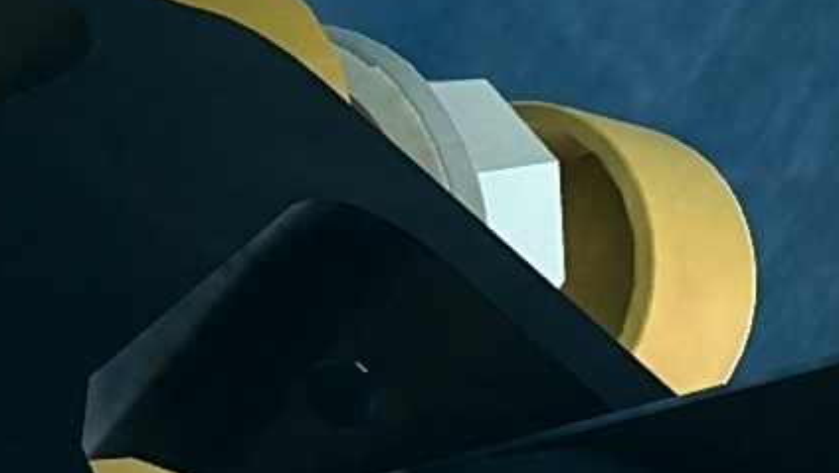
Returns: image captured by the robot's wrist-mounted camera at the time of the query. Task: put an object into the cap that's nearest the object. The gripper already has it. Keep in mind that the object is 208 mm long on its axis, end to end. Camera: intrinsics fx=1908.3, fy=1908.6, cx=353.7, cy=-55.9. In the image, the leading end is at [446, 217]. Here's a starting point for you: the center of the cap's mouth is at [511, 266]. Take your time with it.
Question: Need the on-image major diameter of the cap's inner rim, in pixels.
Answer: 295
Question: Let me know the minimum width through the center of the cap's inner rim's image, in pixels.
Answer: 235
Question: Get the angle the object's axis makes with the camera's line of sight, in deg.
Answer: 37
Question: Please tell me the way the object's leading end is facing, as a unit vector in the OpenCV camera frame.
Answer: [0.63, 0.01, 0.77]
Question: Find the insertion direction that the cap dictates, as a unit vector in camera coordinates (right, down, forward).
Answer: [0.65, 0.21, 0.73]
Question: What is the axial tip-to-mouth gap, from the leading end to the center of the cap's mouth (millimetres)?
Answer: 13
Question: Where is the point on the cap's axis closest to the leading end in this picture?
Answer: [419, 252]
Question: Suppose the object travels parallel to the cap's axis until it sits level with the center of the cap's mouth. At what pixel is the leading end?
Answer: [537, 233]
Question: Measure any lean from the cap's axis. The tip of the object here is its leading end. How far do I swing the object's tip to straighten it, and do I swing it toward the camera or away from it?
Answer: 3°, toward the camera
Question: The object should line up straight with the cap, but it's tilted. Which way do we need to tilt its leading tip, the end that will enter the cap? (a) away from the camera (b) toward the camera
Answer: b
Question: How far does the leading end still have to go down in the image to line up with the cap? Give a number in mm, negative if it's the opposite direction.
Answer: 3
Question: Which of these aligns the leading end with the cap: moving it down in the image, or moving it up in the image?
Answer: down
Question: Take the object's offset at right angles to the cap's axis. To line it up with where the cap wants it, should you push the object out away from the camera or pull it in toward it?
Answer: Push out
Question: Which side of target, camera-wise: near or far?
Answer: Near.
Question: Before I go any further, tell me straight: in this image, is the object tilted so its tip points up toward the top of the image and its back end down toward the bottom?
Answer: Yes
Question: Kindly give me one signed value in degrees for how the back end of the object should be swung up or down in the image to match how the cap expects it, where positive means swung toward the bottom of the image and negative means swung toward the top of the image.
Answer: -12°
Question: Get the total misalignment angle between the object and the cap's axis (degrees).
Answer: 12
